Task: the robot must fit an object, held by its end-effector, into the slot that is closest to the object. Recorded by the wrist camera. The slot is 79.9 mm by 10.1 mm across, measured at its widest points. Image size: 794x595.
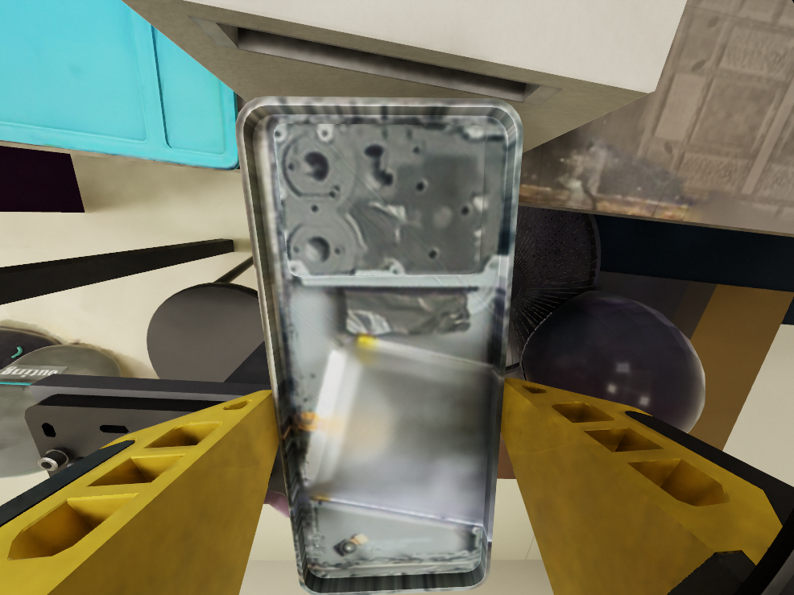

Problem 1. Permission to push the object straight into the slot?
Not yet. Swing the object's tail end 8° to the left and 6° away from the viewer, pivoting on its leading end. Then slide it straight in.
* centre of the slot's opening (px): (387, 66)
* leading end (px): (382, 103)
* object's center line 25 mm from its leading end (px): (385, 201)
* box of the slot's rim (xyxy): [215, 22, 540, 101]
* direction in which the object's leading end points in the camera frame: [-0.01, -0.97, -0.22]
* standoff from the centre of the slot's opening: 8.4 mm
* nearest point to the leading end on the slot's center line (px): (383, 104)
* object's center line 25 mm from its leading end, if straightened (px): (373, 201)
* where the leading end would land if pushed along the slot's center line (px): (386, 66)
